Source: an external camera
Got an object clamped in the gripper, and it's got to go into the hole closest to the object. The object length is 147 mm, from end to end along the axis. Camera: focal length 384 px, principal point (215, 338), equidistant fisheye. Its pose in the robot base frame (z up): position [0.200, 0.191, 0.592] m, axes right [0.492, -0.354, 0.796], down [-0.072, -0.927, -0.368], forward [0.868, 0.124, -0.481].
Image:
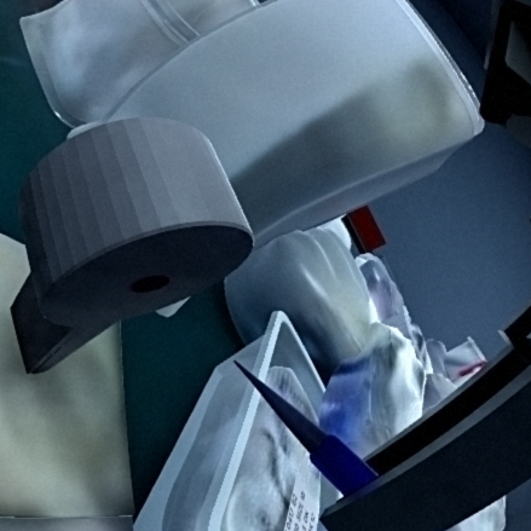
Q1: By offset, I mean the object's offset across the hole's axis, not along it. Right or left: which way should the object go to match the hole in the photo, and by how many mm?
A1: Left, 11 mm
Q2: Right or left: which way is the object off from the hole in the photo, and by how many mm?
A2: Right, 11 mm
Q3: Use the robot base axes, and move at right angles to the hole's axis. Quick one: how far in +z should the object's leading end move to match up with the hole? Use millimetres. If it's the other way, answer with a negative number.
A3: -7
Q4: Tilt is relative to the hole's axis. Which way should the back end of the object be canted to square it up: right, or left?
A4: It should be canted left.
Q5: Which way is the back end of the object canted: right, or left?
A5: It's canted right.
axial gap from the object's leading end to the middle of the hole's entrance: 21 mm
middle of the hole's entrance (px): (150, 284)
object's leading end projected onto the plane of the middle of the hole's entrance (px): (199, 272)
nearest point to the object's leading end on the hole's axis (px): (184, 377)
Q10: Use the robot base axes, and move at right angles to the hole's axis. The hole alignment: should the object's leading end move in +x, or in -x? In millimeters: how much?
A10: -x, 9 mm
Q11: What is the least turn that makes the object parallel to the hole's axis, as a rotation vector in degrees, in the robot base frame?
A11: [27, 0, 1]
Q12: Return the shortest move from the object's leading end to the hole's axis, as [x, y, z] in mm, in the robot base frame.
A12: [-9.4, 0.0, -7.0]
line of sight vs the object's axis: 74 degrees
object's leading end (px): (234, 360)
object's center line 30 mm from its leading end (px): (336, 460)
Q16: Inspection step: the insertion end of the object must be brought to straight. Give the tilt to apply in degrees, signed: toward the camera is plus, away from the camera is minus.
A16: 15°
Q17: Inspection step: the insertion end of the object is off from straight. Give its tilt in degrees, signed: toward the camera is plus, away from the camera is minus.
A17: -15°
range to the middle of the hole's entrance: 8.1 cm
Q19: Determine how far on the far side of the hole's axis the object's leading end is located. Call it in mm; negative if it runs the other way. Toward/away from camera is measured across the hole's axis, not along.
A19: 4
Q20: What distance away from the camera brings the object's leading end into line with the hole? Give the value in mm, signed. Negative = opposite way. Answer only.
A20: -4
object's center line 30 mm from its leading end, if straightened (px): (282, 488)
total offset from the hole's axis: 12 mm
